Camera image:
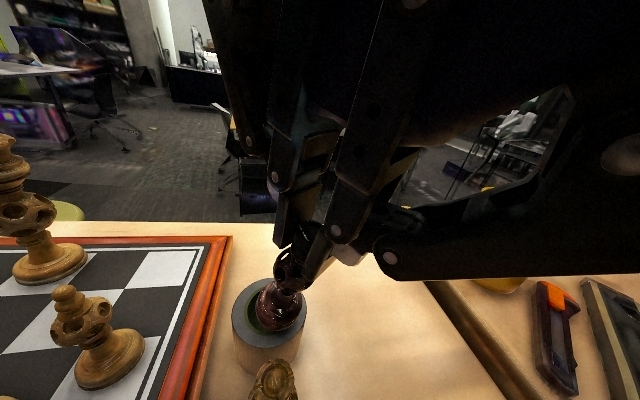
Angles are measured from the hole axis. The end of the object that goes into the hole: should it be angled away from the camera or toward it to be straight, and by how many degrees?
Toward the camera, 6°

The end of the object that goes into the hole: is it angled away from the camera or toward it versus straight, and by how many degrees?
Away from the camera, 6°

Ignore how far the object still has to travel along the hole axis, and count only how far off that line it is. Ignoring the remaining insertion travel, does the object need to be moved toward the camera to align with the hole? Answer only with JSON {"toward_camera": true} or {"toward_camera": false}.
{"toward_camera": false}

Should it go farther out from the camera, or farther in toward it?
Farther out from the camera, 3.1 mm.

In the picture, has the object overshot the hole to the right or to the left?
It has overshot to the right.

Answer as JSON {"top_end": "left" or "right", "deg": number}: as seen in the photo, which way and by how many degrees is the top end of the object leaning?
{"top_end": "right", "deg": 9}

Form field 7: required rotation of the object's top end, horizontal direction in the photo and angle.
Left, 9°
